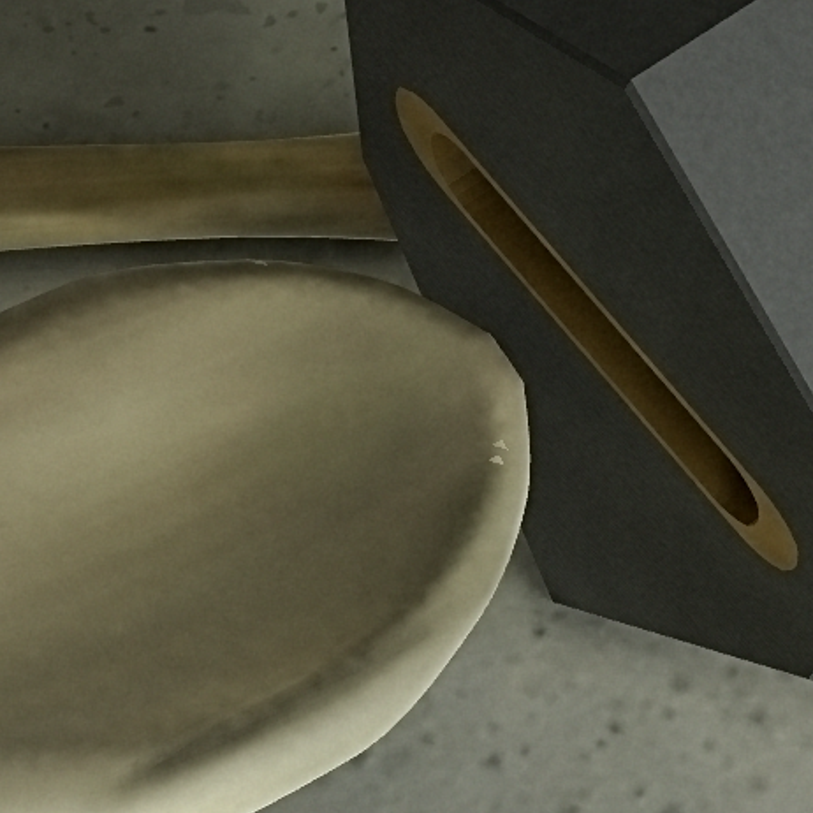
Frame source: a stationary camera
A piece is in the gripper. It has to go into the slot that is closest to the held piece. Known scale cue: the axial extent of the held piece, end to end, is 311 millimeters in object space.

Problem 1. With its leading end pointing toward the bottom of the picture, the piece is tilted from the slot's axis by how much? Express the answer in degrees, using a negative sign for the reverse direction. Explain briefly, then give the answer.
Leading end at (507, 364)
50 mm back along its center line: (42, 598)
If it were straight, that would be at (81, 658)
The difference has a component of 70.6 px toward the top of the picture
At about 10.92 px/mm, that's 70.6 / 10.92 = 6.5 mm
Its back end leans asin(6.5 / 50) = 7° that way, so its leading end points toward the bottom of the picture
Final answer: 7

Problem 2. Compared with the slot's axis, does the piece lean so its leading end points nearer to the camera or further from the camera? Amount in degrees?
Further, 5°
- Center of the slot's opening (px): (591, 328)
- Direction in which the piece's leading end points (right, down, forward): [0.76, -0.45, 0.47]

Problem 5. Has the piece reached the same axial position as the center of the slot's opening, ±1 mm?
No
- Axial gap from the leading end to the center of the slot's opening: 10.1 mm
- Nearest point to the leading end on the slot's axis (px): (515, 380)
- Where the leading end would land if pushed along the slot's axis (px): (583, 312)
